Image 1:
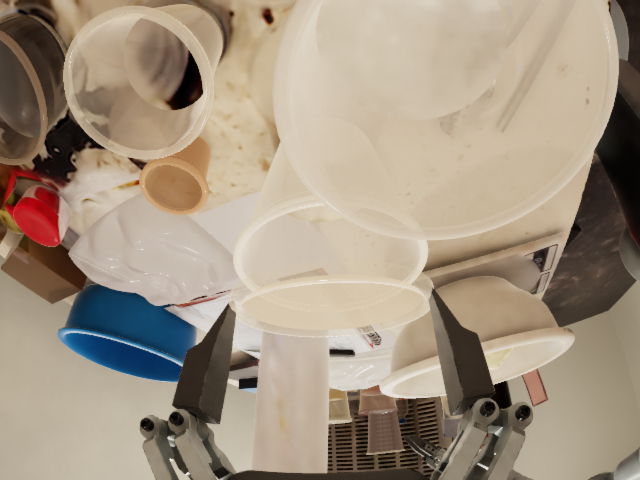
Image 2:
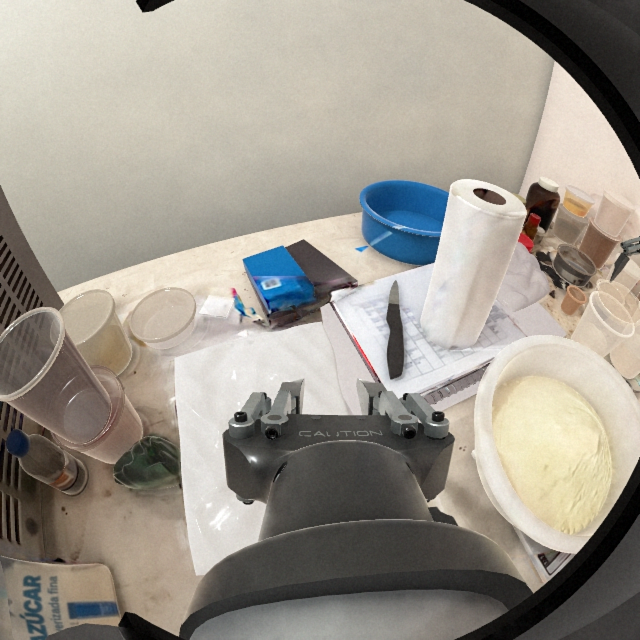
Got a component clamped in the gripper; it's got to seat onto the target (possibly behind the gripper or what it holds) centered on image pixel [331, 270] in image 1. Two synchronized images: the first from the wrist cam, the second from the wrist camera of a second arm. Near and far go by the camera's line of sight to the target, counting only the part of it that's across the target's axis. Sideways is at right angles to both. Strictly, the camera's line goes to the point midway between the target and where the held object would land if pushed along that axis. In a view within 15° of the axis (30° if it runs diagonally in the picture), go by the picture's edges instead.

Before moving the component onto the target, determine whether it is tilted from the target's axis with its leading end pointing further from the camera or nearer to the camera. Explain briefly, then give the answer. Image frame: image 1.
If it were straight, the component would be seen about 63° from end-on
It's seen about 72° from end-on
Its rear end leans 72 - 63 = 9° further from the camera, so its leading end points nearer to the camera
Answer: Nearer
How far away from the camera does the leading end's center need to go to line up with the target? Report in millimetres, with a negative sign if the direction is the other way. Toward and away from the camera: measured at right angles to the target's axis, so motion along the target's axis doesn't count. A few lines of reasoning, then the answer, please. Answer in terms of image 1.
Image 1: leading end at (332, 303), target at (331, 270)
Image 2: leading end at (618, 304), target at (613, 312)
Let g be the gap along the axis, d the offset away from image 1's camera, and s the offset to the right in image 1
s ≈ -0.4 mm
In image 1 it looks 17.3 mm out along the axis: 0.84 g + 0.55 d = 17.3
In image 2 it looks 17.7 mm out along the axis: 0.9 g - 0.39 d - 0.19 s = 17.7
Solving: g = 20.0 mm, d = 0.9 mm
Answer: -0.9
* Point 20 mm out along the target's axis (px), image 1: (333, 302)
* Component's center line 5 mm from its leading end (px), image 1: (332, 312)
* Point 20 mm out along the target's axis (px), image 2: (619, 304)
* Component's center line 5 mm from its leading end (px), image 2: (620, 302)
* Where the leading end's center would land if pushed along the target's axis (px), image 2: (613, 312)
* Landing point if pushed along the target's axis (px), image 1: (330, 271)
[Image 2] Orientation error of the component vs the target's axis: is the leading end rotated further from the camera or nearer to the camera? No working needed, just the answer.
Further
